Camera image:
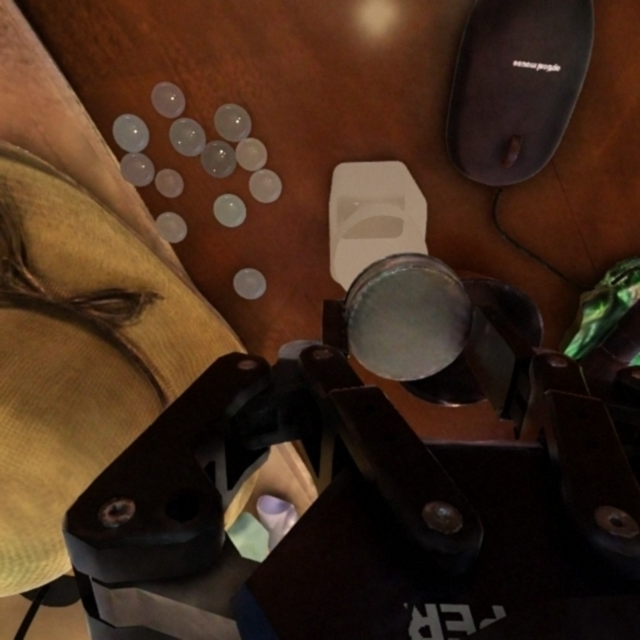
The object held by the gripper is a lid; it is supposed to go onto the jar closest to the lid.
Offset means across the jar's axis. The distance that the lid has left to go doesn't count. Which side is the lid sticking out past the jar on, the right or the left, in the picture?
right
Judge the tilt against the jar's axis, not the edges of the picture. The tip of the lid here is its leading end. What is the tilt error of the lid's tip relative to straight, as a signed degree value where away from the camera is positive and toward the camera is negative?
+2°
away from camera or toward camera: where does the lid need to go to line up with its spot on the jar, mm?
toward camera, 8 mm
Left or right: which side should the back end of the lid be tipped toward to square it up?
Left
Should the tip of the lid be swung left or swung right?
It should be swung right.
